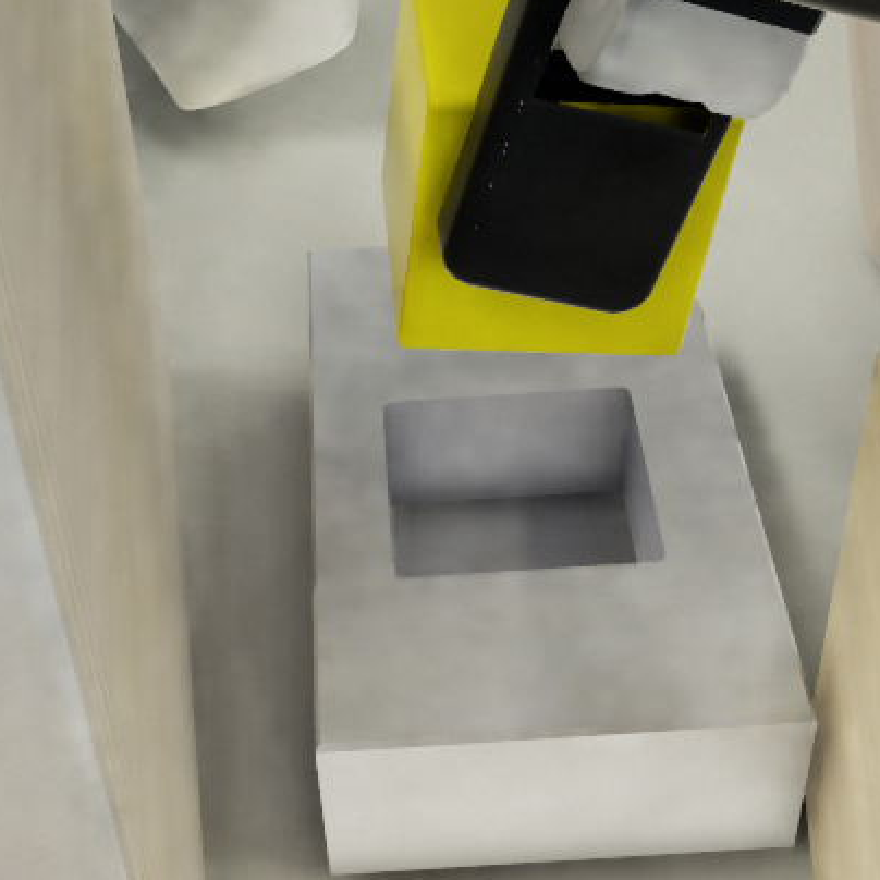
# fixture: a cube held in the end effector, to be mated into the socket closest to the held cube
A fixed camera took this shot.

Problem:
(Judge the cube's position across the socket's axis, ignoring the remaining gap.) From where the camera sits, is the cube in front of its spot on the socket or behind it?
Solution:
behind
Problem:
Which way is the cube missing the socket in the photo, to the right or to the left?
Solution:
It's missing it to the right.
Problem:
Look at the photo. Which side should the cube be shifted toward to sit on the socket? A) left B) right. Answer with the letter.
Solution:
A
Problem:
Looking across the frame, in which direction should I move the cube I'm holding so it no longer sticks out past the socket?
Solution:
To the left.
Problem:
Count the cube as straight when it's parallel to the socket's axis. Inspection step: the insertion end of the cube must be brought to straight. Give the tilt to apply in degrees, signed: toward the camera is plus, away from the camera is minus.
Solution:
2°
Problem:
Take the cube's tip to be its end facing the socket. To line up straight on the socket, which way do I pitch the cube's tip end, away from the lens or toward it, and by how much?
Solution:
Toward the lens, 2°
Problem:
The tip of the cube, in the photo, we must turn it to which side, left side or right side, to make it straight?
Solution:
right
